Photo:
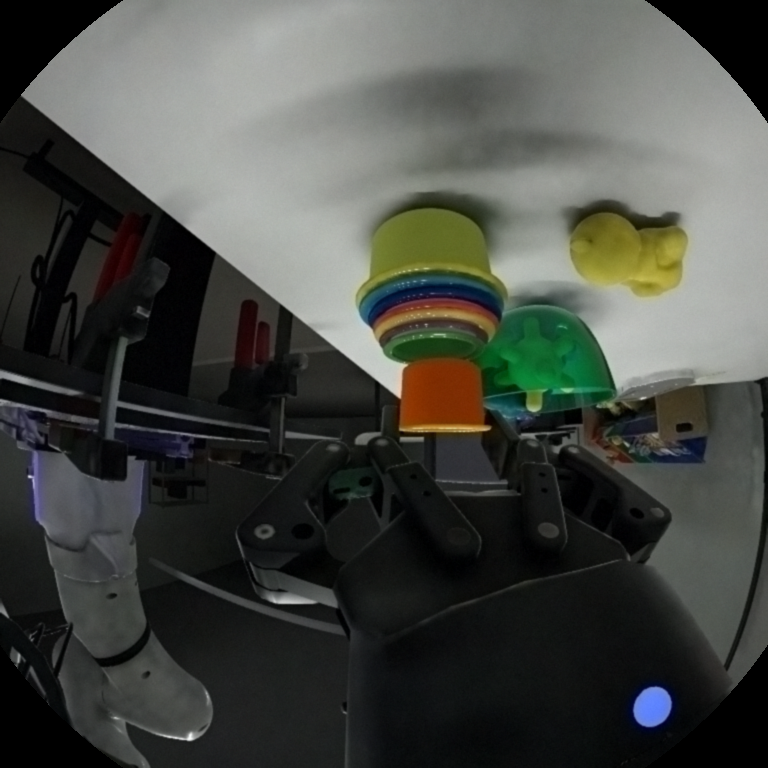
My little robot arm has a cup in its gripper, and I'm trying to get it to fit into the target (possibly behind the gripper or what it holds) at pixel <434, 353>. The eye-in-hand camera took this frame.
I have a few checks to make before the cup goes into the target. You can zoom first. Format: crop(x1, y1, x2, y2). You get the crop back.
crop(380, 270, 540, 430)
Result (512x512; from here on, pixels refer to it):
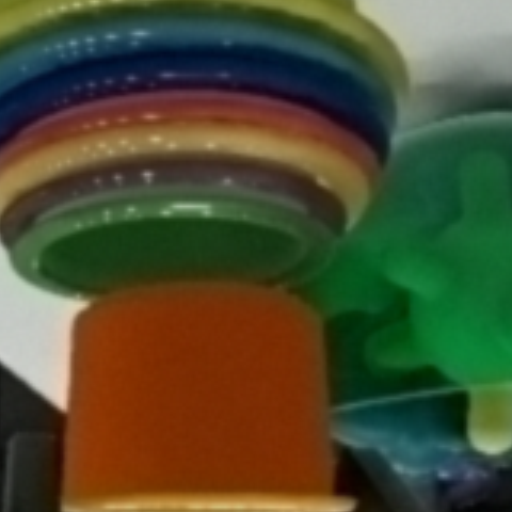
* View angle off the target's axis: 72°
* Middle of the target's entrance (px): (173, 266)
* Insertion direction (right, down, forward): [0.01, -0.98, 0.21]
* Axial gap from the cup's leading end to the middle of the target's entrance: 7.1 mm
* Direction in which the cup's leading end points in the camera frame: [0.02, -0.98, 0.18]
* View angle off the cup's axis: 77°
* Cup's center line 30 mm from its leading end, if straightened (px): (201, 489)
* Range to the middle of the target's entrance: 17.2 cm
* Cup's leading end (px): (196, 309)
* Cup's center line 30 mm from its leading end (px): (198, 489)
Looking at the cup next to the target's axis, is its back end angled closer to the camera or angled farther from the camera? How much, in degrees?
Farther, 2°
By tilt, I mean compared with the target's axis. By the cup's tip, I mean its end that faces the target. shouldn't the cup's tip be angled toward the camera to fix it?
no
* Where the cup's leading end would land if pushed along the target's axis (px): (195, 269)
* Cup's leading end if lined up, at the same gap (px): (174, 307)
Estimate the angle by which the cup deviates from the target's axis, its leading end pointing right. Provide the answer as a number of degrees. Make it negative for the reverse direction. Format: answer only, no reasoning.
+1
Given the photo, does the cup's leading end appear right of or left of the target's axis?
Right
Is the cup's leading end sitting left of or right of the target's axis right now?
Right
